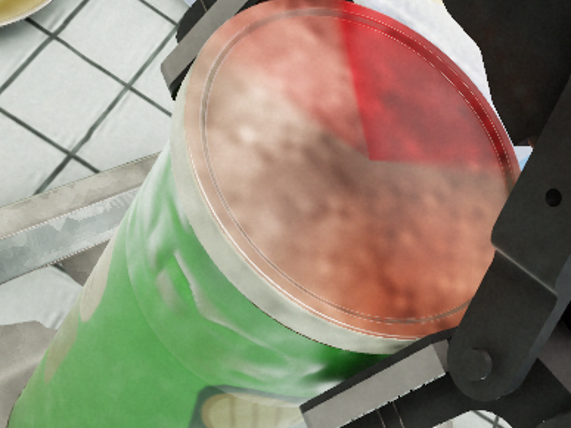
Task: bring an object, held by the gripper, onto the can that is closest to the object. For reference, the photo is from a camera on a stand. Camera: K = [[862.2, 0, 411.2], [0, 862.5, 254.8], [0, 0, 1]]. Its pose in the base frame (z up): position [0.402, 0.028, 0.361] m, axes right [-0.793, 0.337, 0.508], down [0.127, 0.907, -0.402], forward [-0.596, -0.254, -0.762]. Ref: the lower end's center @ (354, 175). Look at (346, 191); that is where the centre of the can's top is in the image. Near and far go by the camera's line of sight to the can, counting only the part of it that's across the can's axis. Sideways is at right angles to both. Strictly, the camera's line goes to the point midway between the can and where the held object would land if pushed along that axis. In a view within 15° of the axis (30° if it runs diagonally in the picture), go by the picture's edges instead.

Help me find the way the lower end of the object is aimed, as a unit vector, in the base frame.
[0.00, -0.01, -1.00]
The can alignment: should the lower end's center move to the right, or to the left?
Right
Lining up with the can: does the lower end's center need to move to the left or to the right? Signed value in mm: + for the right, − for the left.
0.9
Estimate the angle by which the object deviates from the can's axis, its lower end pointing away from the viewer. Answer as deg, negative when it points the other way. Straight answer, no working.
0
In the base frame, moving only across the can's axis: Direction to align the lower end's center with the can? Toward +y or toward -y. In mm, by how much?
1.1 mm -y
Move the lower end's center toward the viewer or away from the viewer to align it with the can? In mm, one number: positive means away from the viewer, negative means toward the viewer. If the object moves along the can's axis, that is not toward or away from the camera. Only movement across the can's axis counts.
3.5
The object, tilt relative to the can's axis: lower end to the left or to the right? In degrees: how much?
0°
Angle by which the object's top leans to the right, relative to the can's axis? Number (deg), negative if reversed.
0
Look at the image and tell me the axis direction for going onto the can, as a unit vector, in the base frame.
[0.00, 0.00, -1.00]
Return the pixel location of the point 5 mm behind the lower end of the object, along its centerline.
(367, 162)
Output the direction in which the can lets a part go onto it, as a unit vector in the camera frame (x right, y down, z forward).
[-0.51, 0.40, 0.76]
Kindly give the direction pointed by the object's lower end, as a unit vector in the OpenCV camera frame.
[-0.51, 0.40, 0.76]
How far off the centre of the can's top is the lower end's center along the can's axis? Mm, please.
8.8 mm
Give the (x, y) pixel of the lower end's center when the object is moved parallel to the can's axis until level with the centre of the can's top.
(333, 197)
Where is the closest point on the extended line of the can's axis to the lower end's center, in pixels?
(368, 169)
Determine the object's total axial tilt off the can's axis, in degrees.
0
